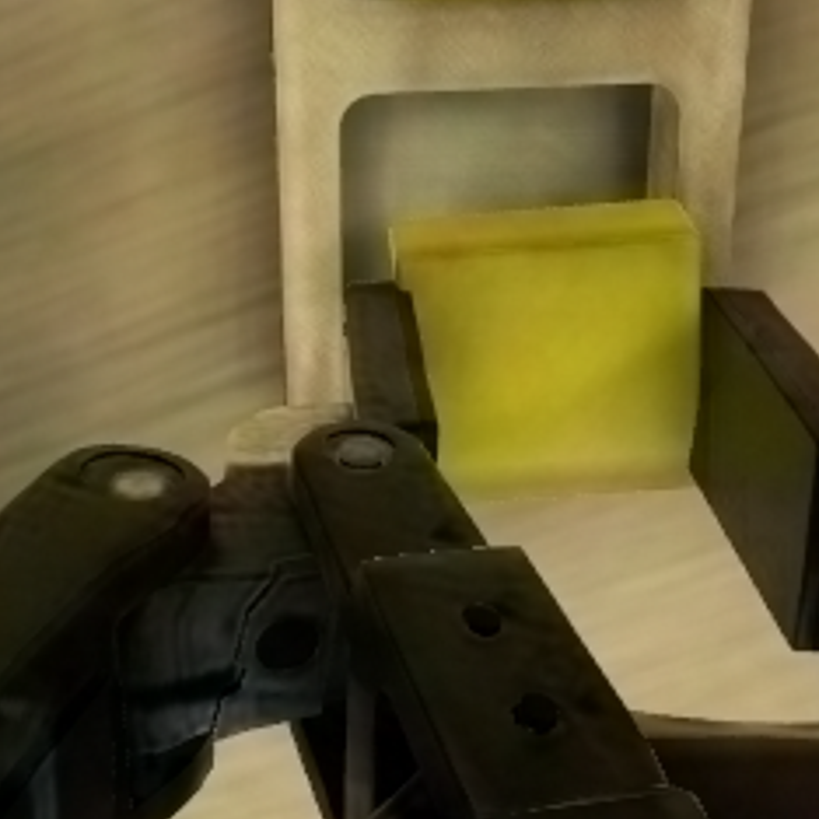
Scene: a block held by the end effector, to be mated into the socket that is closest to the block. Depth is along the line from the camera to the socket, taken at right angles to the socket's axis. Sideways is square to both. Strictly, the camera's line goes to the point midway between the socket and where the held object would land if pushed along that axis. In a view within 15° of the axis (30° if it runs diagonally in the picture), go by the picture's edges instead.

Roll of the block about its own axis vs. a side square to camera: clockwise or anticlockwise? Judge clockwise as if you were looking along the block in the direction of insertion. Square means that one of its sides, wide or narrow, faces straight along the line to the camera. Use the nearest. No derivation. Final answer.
Clockwise
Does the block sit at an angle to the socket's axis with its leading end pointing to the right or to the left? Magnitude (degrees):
2° right
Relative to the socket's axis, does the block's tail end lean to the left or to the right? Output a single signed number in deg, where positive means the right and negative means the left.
-2
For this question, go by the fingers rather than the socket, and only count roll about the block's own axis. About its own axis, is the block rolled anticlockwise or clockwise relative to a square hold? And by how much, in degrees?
6° anticlockwise
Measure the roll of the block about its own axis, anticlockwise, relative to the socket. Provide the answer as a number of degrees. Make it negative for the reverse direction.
3
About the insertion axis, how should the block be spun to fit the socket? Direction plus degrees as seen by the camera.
CW 3°
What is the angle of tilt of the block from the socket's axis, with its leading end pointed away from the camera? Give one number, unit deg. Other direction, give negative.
0
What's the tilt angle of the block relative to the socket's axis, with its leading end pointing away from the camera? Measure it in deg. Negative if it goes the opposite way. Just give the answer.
0
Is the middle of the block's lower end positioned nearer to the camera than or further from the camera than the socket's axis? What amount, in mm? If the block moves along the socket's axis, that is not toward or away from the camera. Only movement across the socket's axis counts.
8 mm further
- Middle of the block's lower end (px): (536, 330)
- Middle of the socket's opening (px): (506, 244)
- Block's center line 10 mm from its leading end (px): (551, 374)
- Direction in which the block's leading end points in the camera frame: [0.03, -0.35, 0.94]
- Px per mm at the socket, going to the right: 8.4
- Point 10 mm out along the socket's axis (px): (521, 281)
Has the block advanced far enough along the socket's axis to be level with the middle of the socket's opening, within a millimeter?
No
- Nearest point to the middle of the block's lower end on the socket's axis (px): (516, 269)
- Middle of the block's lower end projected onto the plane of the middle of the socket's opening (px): (525, 303)
